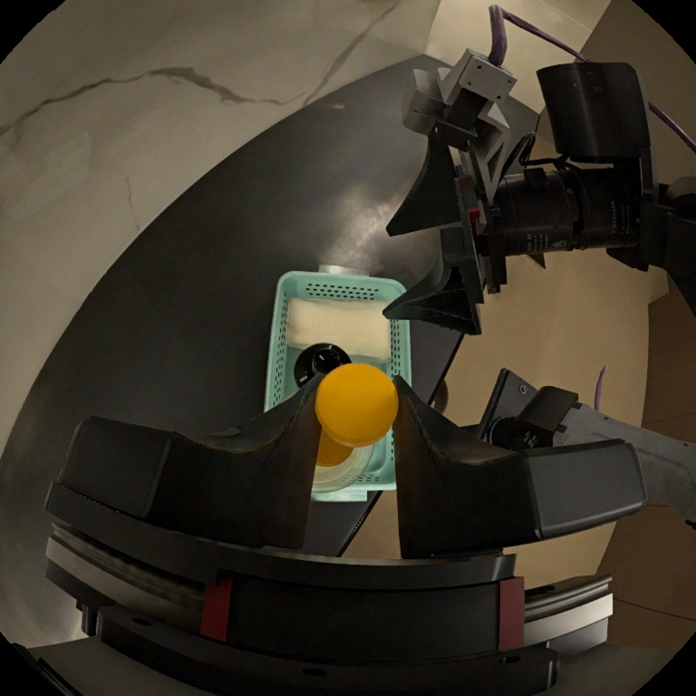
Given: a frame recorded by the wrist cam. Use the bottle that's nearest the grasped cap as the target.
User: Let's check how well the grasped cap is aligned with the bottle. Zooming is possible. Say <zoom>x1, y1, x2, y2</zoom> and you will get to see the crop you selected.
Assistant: <zoom>230, 320, 400, 490</zoom>
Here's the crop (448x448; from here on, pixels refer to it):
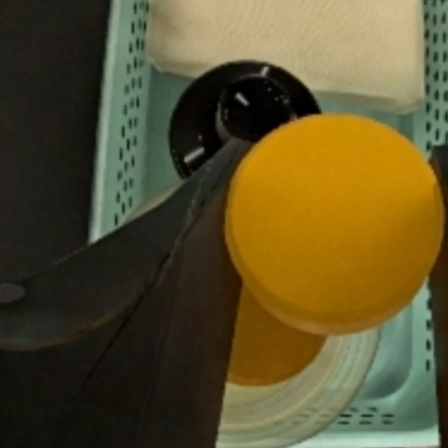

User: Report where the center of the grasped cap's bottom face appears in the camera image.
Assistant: (335, 237)

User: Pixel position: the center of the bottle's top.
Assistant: (256, 309)

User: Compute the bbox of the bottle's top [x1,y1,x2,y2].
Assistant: [184, 238, 328, 379]

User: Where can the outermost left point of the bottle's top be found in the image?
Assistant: (183, 307)

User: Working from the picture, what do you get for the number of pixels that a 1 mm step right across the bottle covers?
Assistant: 5.3

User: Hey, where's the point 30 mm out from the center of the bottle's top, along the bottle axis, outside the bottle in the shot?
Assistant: (270, 306)

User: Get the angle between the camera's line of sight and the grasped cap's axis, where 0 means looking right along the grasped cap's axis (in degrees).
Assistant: 14

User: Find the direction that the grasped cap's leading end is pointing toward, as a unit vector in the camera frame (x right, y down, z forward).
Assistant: [0.04, 0.43, 0.90]

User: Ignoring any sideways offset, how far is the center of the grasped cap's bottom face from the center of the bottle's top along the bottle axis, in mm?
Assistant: Unclear when looking along the axis: roughly 14 to 31 mm. A look from the side would help.

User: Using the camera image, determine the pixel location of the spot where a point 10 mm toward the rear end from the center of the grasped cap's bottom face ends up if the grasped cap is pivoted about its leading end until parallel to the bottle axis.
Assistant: (345, 230)

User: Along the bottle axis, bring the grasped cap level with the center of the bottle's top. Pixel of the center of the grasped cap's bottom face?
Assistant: (315, 249)

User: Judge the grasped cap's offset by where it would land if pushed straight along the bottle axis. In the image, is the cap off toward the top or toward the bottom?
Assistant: Top

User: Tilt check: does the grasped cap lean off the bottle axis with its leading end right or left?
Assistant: Right

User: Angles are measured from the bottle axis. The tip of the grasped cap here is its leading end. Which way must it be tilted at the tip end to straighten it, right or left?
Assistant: left

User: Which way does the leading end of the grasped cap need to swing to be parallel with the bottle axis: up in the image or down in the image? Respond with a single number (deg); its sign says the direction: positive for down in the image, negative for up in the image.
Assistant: -8
